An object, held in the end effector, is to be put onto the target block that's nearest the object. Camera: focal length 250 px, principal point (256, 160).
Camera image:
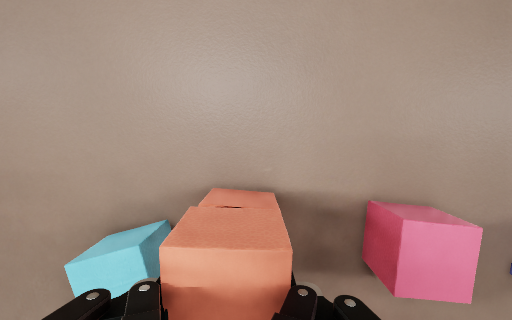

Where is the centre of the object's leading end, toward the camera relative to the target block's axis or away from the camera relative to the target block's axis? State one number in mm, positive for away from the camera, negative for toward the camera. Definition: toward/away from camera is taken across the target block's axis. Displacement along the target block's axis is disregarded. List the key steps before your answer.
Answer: Leading end at (235, 247), target block at (235, 248)
Gap along the axis ≈ 9.3 mm
Pushed straight on, it lands at (236, 242)
Its miss has a component of 6.5 px toward the camera
Scale that way ≈ 1.31 px/mm
Offset = 6.5 / 1.31 = 5.0 mm
So: -5.0
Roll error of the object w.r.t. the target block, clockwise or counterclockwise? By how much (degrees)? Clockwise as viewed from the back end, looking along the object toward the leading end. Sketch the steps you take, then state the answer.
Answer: Across its leading end, its midline runs from (190, 247) to (279, 248)
Matched to the target block, that would run from (191, 243) to (279, 252)
So it's rolled about 5° counterclockwise
So: 5 deg counterclockwise
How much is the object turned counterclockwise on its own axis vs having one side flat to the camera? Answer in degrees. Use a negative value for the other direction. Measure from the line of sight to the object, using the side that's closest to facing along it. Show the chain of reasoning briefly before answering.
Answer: Across its leading end, its midline runs from (190, 247) to (279, 248)
Square to the camera, that would run from (191, 240) to (278, 255)
So it's rolled about 9° counterclockwise
So: 9
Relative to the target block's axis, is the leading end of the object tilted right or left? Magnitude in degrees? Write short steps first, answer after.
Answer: Leading end at (235, 247)
50 mm back along its center line: (226, 297)
If it were straight, that would be at (226, 291)
The difference has a component of 1.4 px right
At about 2.0 px/mm, that's 1.4 / 2.0 = 0.7 mm
Its back end leans asin(0.7 / 50) = 1° that way, so its leading end points left
So: 1 deg left
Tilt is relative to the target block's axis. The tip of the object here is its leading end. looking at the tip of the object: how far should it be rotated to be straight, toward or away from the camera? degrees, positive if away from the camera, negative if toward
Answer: +3°
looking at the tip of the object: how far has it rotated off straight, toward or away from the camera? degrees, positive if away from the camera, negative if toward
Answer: -3°
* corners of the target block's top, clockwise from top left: (197, 202), (280, 210), (271, 293), (191, 285)
